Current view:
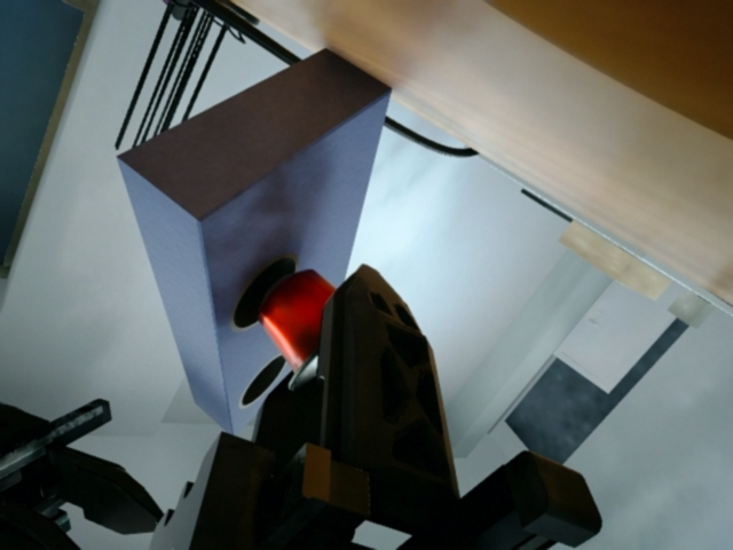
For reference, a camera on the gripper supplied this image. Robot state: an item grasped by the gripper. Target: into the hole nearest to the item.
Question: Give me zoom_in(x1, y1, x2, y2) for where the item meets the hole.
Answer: zoom_in(200, 200, 350, 350)
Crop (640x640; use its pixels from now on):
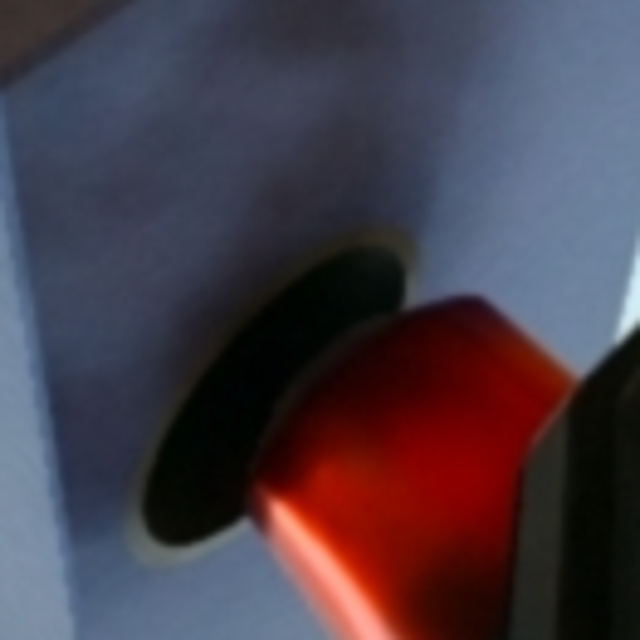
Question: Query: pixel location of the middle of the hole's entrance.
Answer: [280, 397]
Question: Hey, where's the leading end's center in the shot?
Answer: [332, 371]
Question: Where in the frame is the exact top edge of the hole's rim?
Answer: [398, 254]
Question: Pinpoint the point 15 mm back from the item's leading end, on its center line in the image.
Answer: [466, 514]
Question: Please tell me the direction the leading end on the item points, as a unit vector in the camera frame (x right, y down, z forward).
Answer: [-0.69, -0.69, 0.20]
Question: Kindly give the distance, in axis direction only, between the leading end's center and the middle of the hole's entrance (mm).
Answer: 2 mm
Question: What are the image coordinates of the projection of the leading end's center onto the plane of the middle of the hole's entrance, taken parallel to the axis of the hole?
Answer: [315, 357]
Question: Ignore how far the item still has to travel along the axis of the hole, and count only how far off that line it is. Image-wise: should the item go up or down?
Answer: Down
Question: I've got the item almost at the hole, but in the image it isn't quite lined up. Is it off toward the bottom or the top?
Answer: top
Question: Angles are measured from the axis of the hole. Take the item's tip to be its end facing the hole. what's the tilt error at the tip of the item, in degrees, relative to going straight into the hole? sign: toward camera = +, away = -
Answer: +3°
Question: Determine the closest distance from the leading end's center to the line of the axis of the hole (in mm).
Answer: 4 mm
